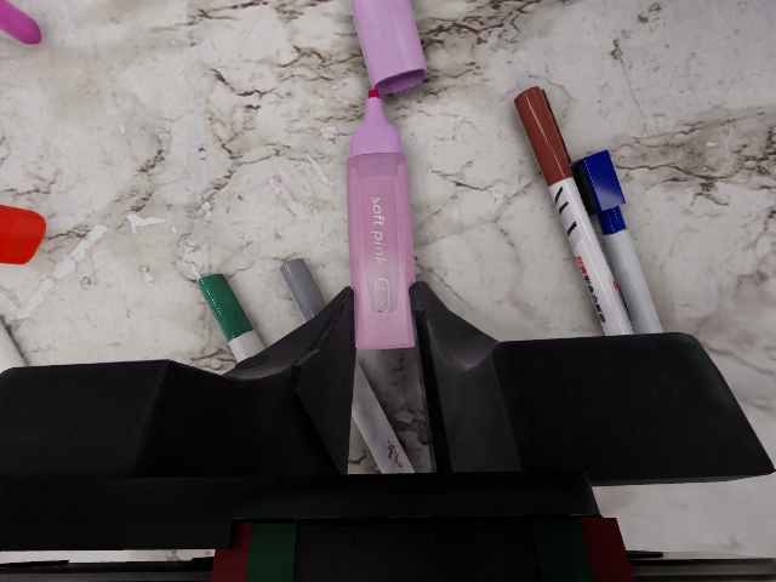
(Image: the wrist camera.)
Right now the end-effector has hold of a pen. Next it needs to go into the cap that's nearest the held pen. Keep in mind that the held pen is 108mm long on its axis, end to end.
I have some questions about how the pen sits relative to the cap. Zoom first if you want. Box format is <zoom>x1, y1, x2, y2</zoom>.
<zoom>280, 30, 480, 230</zoom>
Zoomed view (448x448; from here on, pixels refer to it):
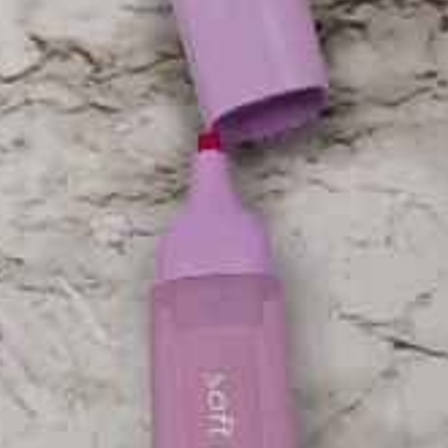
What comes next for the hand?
Tilt the pen's tail end 11° right and 9° away from the camera, pivoting on its leading end. Shift the pen 12 mm right and 3 mm away from the camera. Then guide it straight in.
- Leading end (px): [208, 131]
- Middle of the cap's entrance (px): [269, 116]
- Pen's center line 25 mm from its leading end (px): [215, 259]
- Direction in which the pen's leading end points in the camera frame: [-0.05, -1.00, 0.08]
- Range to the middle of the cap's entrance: 17.9 cm
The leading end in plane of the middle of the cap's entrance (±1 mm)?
Yes
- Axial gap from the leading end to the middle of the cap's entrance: 0 mm
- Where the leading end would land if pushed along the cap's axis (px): [207, 129]
